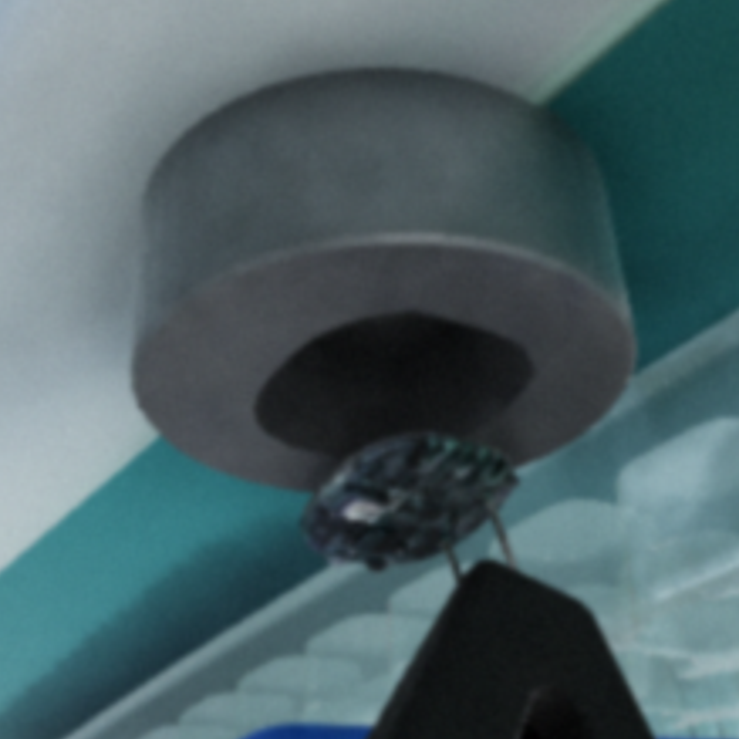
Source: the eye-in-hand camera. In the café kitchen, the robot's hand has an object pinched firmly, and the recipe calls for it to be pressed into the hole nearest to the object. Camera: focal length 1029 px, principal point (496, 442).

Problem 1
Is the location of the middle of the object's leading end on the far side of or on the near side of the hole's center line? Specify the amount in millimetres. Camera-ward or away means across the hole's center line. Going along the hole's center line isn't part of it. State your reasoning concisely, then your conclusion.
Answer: Leading end at (407, 500), hole at (392, 395)
Gap along the axis ≈ 2.0 mm
Pushed straight in, it lands at (405, 483)
Its miss has a component of 88.3 px to the far side
Scale that way ≈ 4.48 px/mm
Offset = 88.3 / 4.48 = 19.7 mm
Answer: 19.7 mm to the far side

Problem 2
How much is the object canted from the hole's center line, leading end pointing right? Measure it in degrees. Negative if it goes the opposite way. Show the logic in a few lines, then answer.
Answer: Leading end at (407, 500)
10 mm back along its center line: (422, 581)
If it were straight, that would be at (414, 587)
The difference has a component of 8.2 px right
At about 9.67 px/mm, that's 8.2 / 9.67 = 0.8 mm
Its rear end leans asin(0.8 / 10) = 5° that way, so its leading end points left
Answer: -5

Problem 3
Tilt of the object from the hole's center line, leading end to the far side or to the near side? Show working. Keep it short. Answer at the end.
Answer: Leading end at (407, 500)
10 mm back along its center line: (422, 581)
If it were straight, that would be at (414, 587)
The difference has a component of 4.6 px to the near side
At about 3.17 px/mm, that's 4.6 / 3.17 = 1.5 mm
Its rear end leans asin(1.5 / 10) = 9° that way, so its leading end points to the far side
Answer: far side
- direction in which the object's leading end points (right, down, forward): [-0.20, -0.80, 0.56]
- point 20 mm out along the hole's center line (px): (408, 602)
